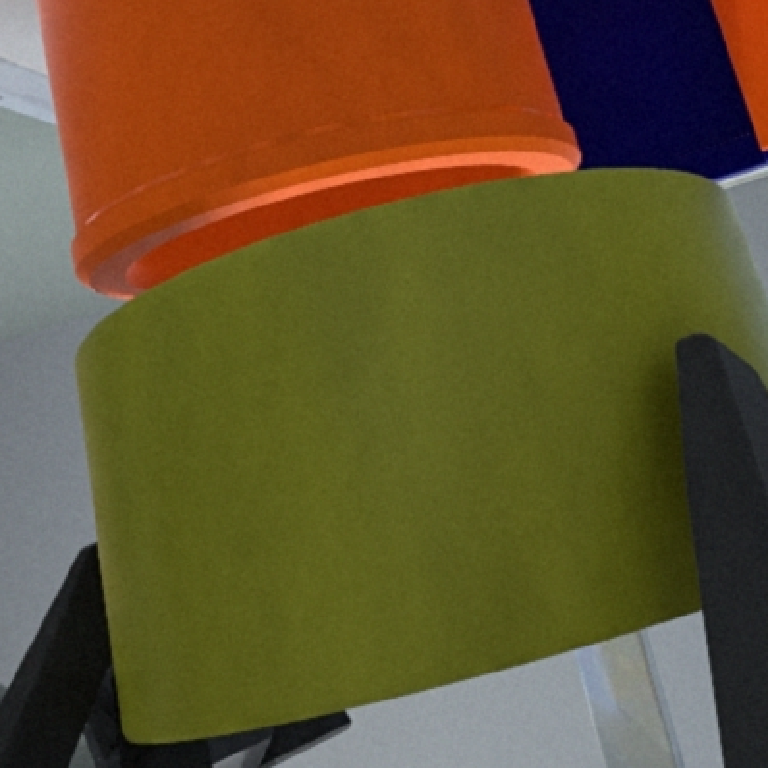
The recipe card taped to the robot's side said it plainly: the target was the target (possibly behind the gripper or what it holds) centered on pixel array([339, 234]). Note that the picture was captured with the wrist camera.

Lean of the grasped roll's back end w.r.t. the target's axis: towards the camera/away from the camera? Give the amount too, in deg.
6 degrees towards
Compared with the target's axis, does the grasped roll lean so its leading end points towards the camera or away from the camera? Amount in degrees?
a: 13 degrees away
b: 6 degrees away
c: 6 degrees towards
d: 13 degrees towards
b
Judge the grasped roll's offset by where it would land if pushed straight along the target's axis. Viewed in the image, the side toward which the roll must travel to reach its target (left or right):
Left
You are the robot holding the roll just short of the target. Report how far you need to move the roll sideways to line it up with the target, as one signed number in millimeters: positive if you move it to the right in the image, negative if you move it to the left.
-8.3 mm
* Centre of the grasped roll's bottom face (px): (413,298)
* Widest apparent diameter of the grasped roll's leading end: 677 px
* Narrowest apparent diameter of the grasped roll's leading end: 156 px
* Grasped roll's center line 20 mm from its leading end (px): (447,435)
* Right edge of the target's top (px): (578,175)
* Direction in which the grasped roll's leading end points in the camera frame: [-0.24, -0.91, 0.33]
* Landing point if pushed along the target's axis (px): (394,220)
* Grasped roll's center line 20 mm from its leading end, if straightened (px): (448,436)
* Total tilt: 6 degrees
